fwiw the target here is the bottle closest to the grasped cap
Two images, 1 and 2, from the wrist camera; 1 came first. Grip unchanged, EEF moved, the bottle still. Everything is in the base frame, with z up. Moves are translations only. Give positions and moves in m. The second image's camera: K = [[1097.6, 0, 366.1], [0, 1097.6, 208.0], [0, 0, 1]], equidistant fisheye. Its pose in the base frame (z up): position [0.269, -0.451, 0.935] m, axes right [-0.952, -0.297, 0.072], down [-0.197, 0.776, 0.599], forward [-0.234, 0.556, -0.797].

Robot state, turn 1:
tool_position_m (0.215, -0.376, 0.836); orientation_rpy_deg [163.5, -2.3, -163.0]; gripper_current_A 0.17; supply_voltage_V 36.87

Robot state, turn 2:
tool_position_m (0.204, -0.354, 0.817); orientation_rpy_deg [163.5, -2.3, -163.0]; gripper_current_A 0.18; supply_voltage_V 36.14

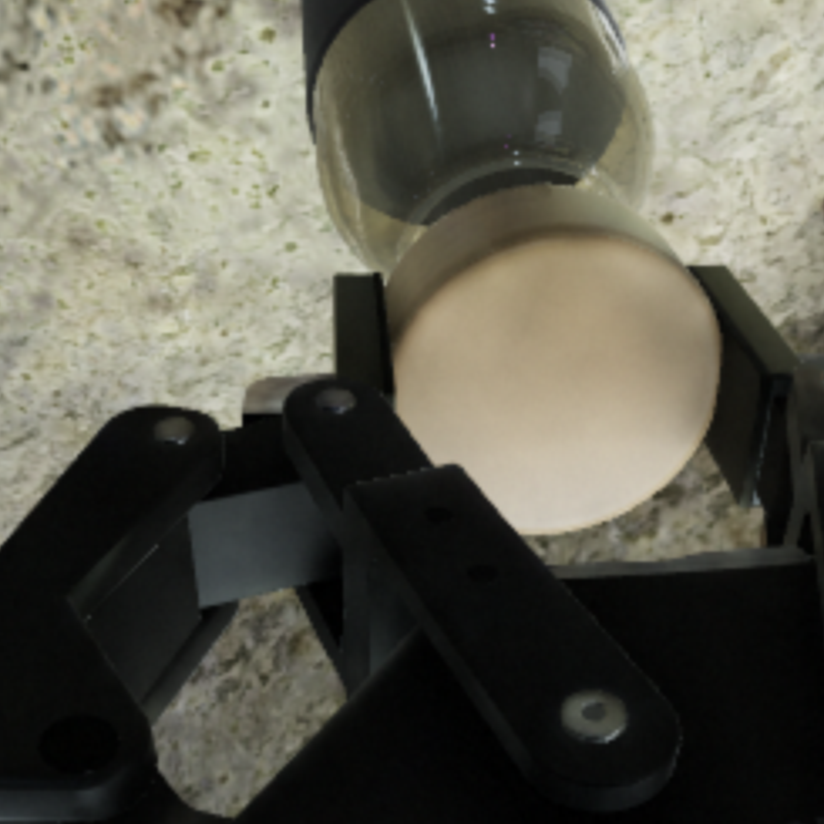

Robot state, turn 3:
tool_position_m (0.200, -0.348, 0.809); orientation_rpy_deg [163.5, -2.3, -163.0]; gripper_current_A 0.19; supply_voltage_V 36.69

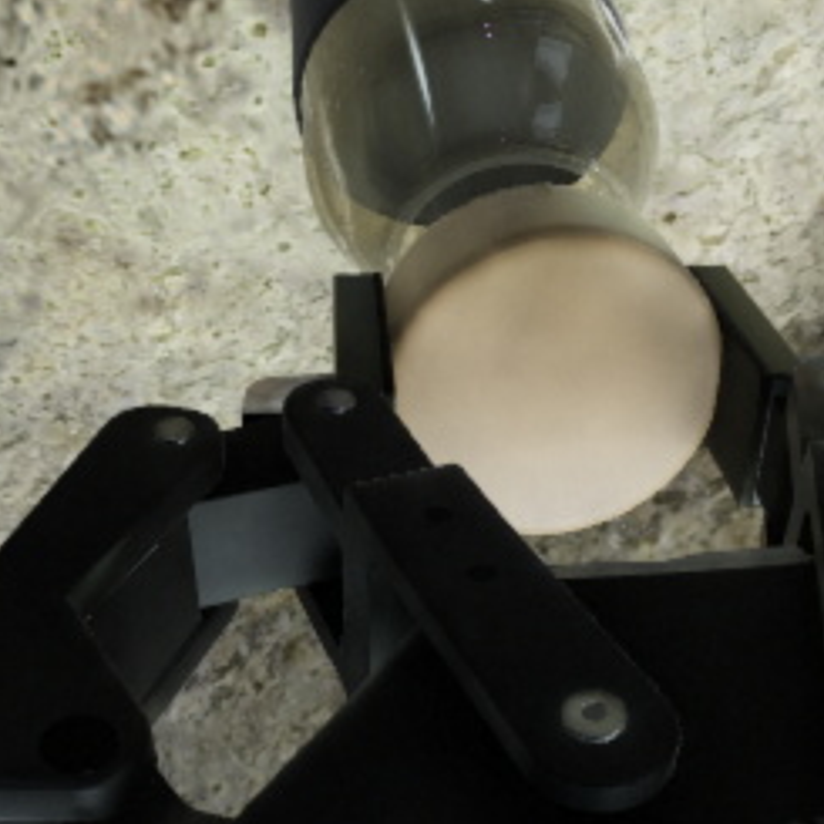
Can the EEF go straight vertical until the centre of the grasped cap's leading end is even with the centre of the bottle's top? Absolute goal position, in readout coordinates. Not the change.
(0.200, -0.348, 0.793)
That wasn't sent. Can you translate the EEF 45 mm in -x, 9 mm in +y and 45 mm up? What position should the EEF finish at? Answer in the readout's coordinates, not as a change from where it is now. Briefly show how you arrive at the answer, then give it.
Now at (0.200, -0.348, 0.809)
Move by (-0.045, 0.009, 0.045)
x: 0.200 - 0.045 = 0.155
y: -0.348 + 0.009 = -0.339
z: 0.809 + 0.045 = 0.854
Answer: (0.155, -0.339, 0.854)
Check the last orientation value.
[163.5, -2.3, -163.0]
